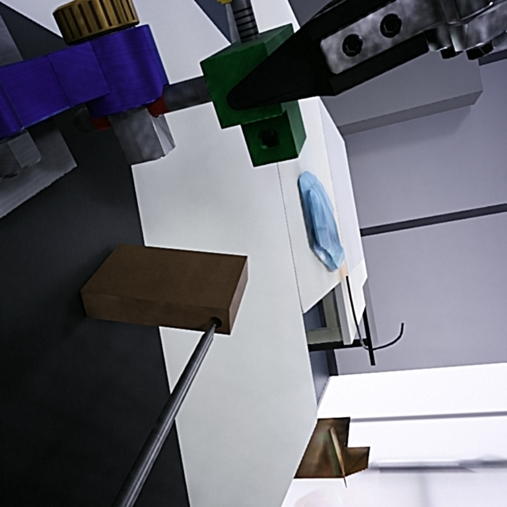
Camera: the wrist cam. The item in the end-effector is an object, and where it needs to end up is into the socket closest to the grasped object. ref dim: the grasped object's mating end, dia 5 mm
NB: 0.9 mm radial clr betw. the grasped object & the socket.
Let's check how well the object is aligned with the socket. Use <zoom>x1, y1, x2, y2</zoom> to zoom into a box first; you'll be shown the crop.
<zoom>150, 290, 250, 390</zoom>
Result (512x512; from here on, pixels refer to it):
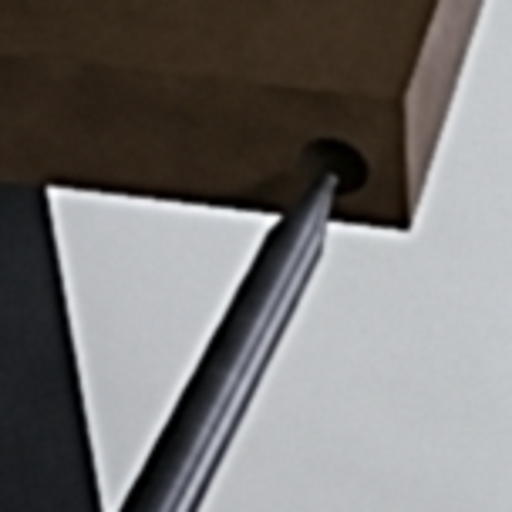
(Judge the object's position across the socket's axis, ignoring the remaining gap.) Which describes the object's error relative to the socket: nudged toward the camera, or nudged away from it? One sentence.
It's nudged toward the camera.
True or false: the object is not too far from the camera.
True
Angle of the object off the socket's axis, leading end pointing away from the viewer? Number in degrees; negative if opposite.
9.4
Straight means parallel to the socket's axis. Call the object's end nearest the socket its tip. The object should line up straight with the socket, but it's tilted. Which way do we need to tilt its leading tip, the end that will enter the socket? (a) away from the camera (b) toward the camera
b
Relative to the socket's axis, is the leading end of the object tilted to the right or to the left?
Right
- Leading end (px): [328, 176]
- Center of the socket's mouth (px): [332, 167]
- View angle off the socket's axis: 44.0 deg
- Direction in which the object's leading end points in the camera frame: [0.18, -0.38, 0.91]
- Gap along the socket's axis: 4.9 mm
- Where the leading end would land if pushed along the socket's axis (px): [342, 140]
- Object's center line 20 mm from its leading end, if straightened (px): [266, 341]
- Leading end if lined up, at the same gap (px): [318, 203]
